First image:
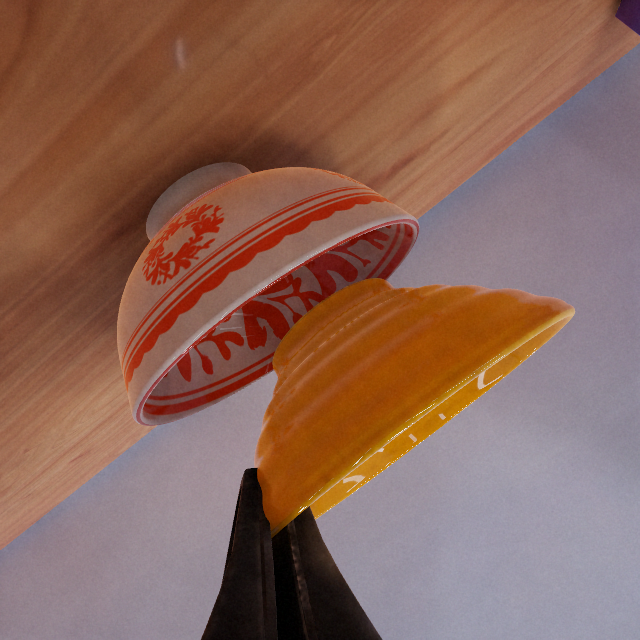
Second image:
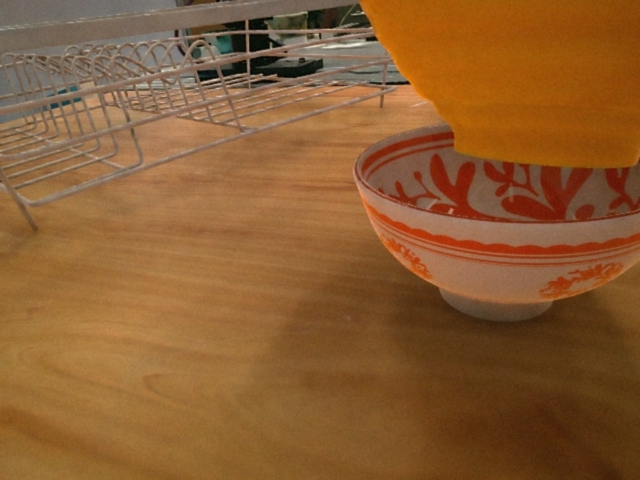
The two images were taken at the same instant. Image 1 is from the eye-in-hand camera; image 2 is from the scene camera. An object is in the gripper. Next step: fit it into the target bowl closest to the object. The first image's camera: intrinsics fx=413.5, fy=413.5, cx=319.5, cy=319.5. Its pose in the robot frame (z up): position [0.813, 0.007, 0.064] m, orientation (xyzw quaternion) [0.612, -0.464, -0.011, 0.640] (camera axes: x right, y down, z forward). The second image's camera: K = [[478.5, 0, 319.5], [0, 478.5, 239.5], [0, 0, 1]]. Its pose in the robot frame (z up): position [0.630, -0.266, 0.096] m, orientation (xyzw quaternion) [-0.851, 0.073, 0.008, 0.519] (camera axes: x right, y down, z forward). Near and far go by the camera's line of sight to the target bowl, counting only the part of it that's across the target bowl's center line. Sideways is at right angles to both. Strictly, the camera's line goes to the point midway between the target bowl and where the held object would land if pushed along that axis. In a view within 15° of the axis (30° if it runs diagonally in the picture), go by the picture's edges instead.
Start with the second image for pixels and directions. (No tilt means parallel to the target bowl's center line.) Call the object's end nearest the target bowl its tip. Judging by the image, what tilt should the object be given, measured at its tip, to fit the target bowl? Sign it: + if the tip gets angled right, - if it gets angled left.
3°
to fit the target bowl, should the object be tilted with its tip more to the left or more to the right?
right
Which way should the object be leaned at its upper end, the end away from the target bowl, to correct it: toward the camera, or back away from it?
Toward the camera
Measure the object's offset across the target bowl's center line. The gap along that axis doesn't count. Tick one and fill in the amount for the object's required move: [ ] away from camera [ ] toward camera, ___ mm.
Away from camera, 15.8 mm
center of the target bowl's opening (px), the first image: (290, 331)
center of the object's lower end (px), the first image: (333, 329)
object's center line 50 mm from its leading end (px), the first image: (416, 437)
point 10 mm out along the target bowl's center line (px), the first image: (306, 353)
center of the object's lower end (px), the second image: (539, 154)
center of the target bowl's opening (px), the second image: (506, 157)
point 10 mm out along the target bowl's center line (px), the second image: (508, 131)
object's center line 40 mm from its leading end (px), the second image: (561, 24)
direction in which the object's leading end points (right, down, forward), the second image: [-0.04, 0.95, 0.30]
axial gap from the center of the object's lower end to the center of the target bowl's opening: 6.7 mm
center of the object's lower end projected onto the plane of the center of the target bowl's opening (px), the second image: (537, 173)
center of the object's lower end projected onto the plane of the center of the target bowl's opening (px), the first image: (323, 315)
